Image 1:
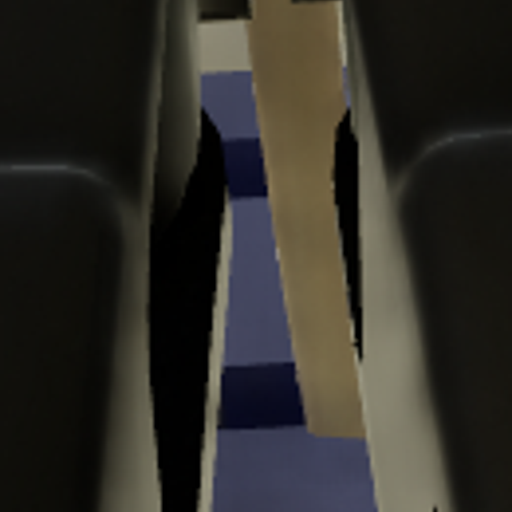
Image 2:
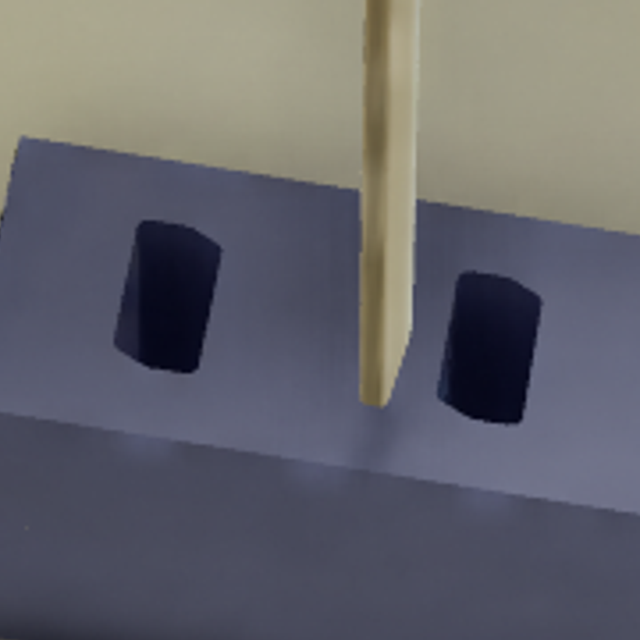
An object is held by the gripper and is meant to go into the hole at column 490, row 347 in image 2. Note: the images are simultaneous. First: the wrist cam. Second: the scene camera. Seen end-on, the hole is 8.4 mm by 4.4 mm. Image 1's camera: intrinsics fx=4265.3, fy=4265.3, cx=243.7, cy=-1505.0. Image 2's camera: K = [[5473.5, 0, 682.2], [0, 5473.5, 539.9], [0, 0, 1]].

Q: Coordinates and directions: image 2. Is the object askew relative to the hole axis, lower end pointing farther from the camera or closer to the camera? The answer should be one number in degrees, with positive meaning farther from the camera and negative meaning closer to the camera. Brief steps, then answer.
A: If it were straight, the object would be seen about 29° from end-on
It's seen about 30° from end-on
Its back end leans 30 - 29 = 1° farther from the camera, so its lower end points closer to the camera
Answer: -1

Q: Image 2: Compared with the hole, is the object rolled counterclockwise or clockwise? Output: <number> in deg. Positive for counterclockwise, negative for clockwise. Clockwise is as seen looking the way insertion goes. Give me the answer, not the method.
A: -7

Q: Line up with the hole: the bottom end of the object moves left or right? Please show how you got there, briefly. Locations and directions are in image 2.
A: Lower end at [386, 366], hole at [490, 347]
Gap along the axis ≈ 5.8 mm
Pushed straight in, it lands at [381, 422]
Its miss has a component of 101.3 px left
Scale that way ≈ 20.04 px/mm
Offset = 101.3 / 20.04 = 5.1 mm
Answer: right

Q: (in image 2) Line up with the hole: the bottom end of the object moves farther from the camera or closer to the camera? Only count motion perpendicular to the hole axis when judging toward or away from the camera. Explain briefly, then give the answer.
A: Image 2: lower end at [386, 366], hole at [490, 347]
Image 1: lower end at [345, 428], hole at [269, 395]
Let g be the gap along the axis, d the offset away from image 2's camera, and s the offset to the right in image 2
s ≈ -5.1 mm
In image 2 it looks -1.4 mm out along the axis: 0.49 g + 0.87 d + 0.02 s = -1.4
In image 1 it looks 5.0 mm across the axis (right is positive): -1.0 d - 0.05 s = 5.0
Solving: g = 5.8 mm, d = -4.7 mm
Answer: farther

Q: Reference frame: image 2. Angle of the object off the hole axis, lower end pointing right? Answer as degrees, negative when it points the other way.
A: 1
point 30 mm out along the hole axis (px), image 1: [258, 220]
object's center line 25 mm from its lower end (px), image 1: [333, 287]
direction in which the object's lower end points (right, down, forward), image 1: [0.05, 0.69, 0.72]
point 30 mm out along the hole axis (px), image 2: [525, 26]
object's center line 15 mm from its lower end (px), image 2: [394, 204]
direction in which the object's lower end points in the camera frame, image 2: [-0.08, 0.47, 0.88]
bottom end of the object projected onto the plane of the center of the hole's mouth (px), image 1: [346, 460]

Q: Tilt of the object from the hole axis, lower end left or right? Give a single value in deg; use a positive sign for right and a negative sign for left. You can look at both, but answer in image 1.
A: 1

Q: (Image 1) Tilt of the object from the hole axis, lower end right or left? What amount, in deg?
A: 1° right

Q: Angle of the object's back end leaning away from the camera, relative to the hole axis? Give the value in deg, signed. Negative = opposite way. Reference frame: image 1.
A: -1
